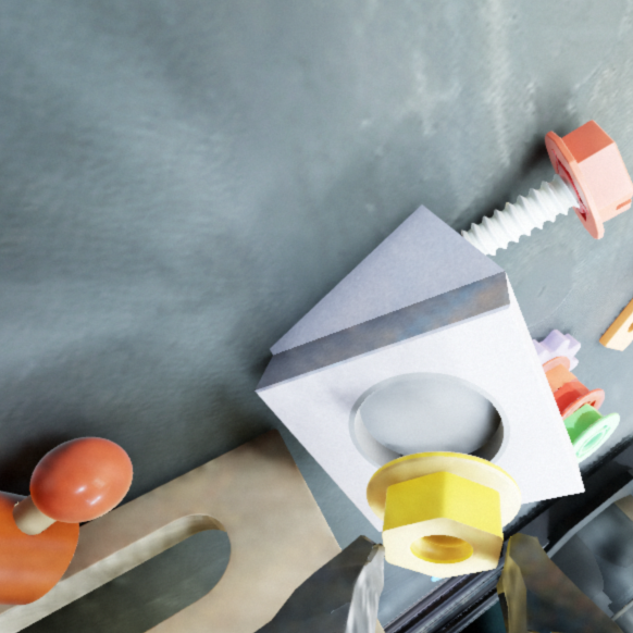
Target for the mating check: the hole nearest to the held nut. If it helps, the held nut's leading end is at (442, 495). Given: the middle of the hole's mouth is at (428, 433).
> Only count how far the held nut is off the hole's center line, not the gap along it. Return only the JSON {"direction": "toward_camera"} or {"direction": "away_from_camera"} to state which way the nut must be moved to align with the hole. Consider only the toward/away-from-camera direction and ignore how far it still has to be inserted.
{"direction": "away_from_camera"}

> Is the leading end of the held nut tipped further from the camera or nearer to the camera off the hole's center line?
nearer

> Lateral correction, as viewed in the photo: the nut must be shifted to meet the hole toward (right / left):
Left

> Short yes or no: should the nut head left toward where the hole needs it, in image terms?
Yes
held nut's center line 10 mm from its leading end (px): (441, 538)
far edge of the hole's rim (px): (426, 480)
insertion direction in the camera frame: [0.08, -0.61, 0.79]
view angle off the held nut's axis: 59°
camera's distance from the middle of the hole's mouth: 12.5 cm
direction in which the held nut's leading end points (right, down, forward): [0.07, -0.67, 0.74]
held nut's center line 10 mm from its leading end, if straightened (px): (441, 536)
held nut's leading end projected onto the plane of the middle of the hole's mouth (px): (445, 423)
